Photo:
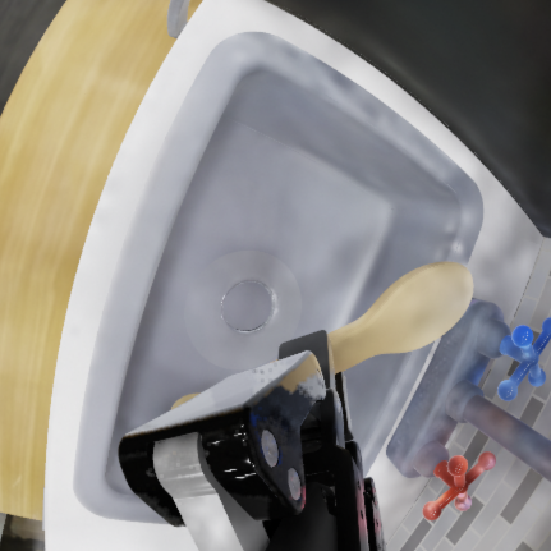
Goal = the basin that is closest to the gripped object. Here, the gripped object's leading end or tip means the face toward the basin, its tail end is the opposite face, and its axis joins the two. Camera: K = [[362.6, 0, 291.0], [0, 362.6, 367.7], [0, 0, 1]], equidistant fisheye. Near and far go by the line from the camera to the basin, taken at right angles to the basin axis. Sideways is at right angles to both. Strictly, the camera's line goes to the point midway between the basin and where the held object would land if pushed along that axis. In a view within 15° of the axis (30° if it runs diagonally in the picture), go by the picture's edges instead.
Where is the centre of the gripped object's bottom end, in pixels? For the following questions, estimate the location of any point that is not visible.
(324, 350)
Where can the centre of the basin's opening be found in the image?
(301, 338)
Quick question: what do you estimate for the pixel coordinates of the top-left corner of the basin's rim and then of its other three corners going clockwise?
(248, 50), (474, 207), (330, 512), (98, 499)
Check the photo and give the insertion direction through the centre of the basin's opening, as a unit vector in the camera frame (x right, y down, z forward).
[-0.40, -0.39, 0.83]
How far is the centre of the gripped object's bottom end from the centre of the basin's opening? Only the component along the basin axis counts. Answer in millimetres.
19.6 mm
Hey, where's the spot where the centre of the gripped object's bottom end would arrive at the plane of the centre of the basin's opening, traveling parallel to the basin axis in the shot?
(306, 336)
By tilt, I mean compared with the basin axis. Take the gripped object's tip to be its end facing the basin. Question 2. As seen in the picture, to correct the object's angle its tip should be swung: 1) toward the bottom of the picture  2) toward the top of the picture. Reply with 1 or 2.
1
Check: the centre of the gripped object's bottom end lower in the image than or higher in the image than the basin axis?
Higher
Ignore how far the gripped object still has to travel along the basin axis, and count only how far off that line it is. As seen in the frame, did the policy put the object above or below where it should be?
Above
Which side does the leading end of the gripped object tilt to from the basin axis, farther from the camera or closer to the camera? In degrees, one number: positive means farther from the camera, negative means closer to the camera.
0.9
